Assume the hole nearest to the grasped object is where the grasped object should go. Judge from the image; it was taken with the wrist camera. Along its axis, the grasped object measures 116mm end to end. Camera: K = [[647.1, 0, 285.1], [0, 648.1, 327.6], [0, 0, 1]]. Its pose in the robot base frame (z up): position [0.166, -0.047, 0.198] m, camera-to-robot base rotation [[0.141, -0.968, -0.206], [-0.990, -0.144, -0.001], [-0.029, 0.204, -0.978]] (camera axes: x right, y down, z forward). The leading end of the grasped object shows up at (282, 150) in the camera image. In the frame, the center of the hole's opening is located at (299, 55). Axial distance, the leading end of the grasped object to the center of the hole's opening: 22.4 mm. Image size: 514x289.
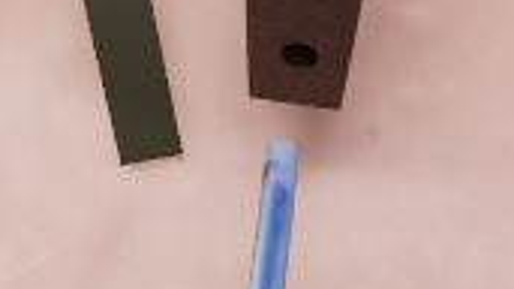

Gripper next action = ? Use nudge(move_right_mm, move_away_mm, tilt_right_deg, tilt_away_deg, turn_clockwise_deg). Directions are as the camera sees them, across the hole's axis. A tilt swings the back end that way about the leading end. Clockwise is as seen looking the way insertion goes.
nudge(0.4, -3.1, -3, 4, 0)
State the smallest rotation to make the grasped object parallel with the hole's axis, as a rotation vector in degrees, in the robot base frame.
[-1, -4, -3]
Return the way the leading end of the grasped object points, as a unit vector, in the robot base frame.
[0.85, 0.05, -0.52]
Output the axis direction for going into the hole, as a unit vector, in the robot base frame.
[0.89, 0.00, -0.46]
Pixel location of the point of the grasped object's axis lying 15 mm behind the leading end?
(276, 209)
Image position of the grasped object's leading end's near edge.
(283, 139)
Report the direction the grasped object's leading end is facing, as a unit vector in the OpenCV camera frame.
[0.08, -0.94, 0.34]
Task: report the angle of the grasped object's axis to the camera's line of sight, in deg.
55
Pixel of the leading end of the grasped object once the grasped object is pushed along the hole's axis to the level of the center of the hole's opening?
(295, 64)
